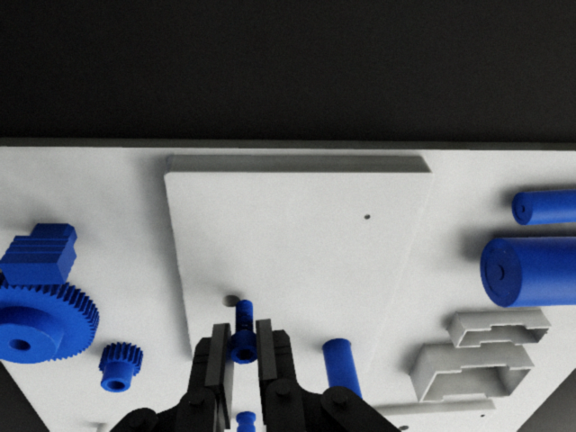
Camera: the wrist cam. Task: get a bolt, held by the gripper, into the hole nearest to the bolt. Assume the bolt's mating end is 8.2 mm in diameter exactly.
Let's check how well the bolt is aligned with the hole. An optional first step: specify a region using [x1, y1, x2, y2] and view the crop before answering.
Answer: [200, 270, 300, 370]
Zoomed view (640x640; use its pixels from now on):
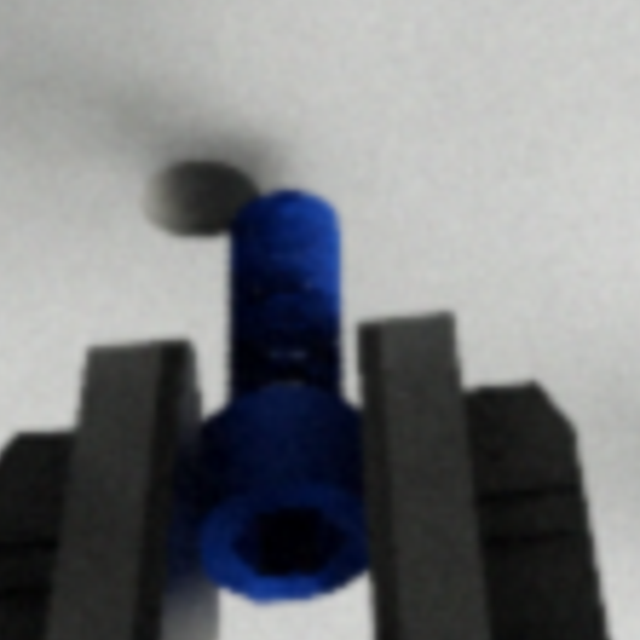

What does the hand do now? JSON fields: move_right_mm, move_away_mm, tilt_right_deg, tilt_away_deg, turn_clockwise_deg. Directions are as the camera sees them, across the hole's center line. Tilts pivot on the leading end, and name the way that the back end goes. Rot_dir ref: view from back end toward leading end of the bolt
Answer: {"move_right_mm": -6.4, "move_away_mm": 2.2, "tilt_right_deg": 0, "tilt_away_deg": 5, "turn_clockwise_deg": 0}
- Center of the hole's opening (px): (198, 201)
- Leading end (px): (284, 227)
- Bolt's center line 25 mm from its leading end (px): (287, 504)
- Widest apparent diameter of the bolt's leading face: 112 px
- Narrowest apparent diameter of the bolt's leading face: 78 px
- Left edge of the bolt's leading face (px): (227, 228)
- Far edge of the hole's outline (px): (199, 238)
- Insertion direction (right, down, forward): [-0.09, -0.64, 0.77]
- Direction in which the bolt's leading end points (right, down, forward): [-0.10, -0.56, 0.82]
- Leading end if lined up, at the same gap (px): (197, 246)
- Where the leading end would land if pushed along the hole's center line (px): (283, 181)
